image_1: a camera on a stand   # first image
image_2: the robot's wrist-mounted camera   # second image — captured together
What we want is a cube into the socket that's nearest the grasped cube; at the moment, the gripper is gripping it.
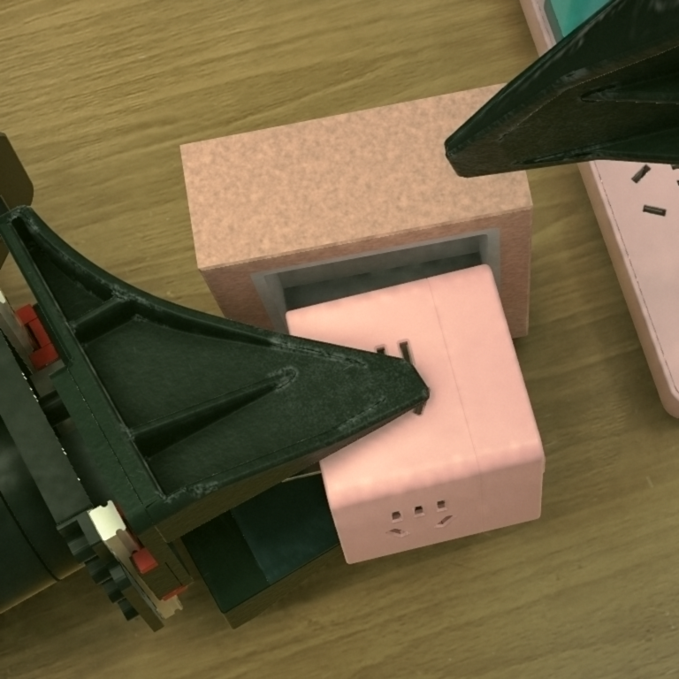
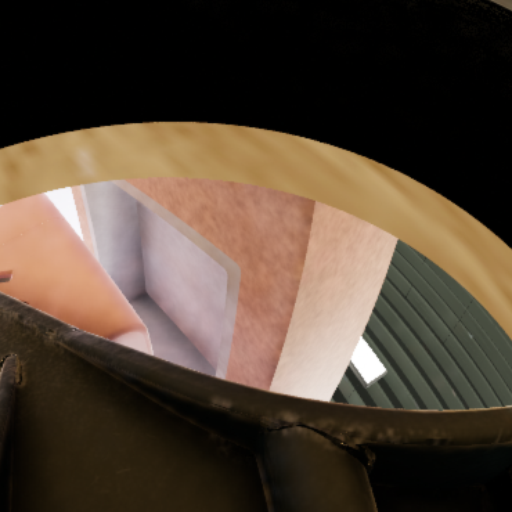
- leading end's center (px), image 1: (392, 325)
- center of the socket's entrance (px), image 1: (383, 290)
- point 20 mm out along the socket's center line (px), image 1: (394, 354)
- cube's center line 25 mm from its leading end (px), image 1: (412, 402)
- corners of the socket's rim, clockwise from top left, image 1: (263, 275), (487, 233), (489, 303), (291, 339)
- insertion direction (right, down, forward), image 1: [-0.16, -0.94, 0.29]
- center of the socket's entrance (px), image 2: (148, 298)
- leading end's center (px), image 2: (112, 313)
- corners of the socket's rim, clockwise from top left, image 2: (77, 158), (228, 271), (204, 436), (108, 310)
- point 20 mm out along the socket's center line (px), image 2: (86, 328)
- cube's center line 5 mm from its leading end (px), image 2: (96, 321)
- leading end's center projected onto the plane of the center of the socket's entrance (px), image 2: (146, 296)
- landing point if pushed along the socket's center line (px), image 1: (385, 289)

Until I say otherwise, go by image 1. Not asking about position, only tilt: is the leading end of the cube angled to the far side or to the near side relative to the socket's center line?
far side

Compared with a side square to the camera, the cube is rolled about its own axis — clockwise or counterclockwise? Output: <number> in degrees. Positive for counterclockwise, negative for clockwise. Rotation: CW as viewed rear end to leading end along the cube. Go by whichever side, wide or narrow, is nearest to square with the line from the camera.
-2

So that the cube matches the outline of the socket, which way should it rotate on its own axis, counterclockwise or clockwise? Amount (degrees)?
2° counterclockwise

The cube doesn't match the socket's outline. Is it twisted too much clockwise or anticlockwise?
clockwise
